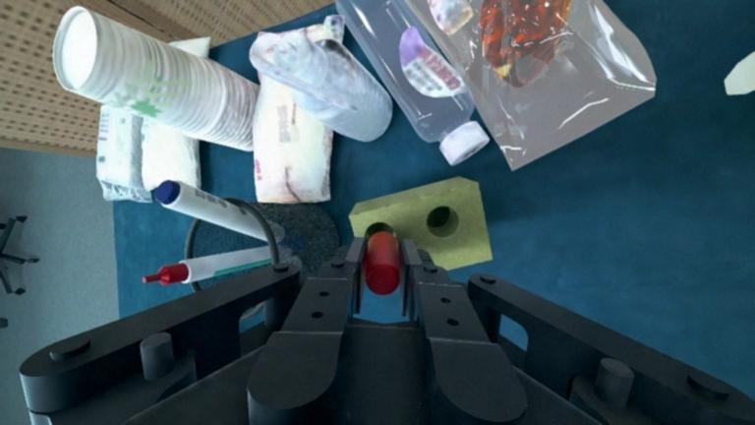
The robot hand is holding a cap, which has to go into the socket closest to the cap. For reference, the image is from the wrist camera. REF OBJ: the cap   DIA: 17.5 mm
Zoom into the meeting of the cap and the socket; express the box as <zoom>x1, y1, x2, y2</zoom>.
<zoom>320, 190, 430, 300</zoom>
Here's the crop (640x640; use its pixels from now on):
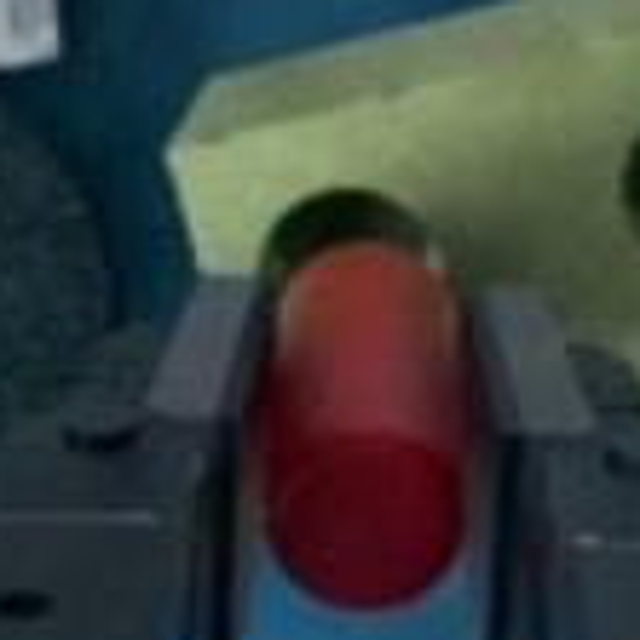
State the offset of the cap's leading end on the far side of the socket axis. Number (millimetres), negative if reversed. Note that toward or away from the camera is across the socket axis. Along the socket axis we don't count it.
3.5
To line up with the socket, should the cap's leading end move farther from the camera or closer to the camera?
Closer
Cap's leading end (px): x=366, y=327
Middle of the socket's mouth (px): x=348, y=276
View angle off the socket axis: 18°
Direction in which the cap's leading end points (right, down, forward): [0.02, -0.20, 0.98]
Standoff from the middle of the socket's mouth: 5.2 mm
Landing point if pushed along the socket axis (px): x=366, y=310
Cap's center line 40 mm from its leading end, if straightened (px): x=363, y=510
